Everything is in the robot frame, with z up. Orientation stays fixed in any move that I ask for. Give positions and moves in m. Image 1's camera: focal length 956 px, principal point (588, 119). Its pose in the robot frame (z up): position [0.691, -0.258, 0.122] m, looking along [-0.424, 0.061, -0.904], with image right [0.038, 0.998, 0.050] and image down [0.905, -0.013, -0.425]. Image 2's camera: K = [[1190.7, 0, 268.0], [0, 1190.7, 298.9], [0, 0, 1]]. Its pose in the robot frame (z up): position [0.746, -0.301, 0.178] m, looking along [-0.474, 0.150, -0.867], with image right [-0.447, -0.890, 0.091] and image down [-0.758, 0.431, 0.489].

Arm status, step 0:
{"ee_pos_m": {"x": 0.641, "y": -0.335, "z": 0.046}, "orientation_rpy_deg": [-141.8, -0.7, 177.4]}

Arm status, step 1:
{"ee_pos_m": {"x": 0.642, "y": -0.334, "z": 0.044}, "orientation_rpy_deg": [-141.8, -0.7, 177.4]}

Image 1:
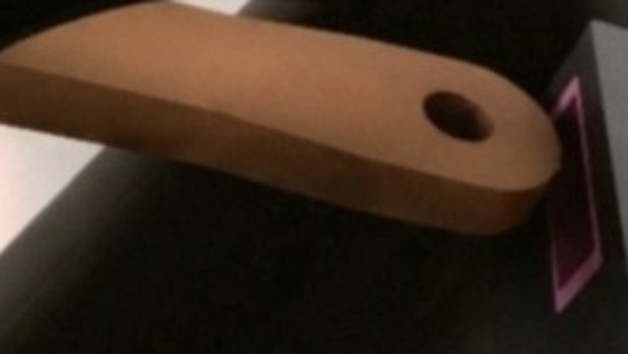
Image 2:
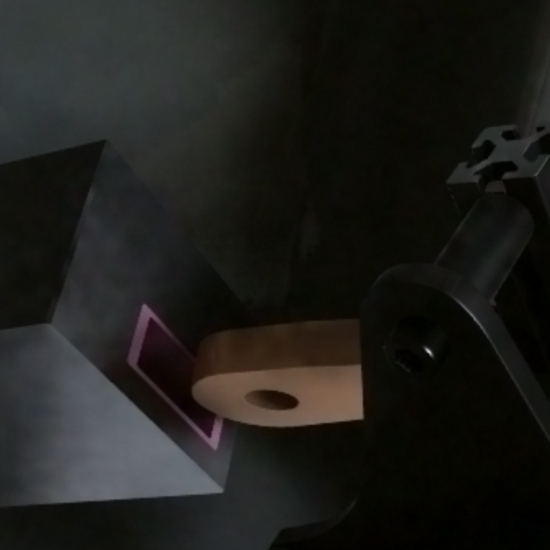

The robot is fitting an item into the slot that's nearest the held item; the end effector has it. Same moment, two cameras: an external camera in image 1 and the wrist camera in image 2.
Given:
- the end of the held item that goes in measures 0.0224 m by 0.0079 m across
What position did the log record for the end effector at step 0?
{"x": 0.641, "y": -0.335, "z": 0.046}
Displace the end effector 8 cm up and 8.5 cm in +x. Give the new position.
{"x": 0.727, "y": -0.334, "z": 0.124}
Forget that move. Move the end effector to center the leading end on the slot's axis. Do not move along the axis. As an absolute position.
{"x": 0.646, "y": -0.333, "z": 0.047}
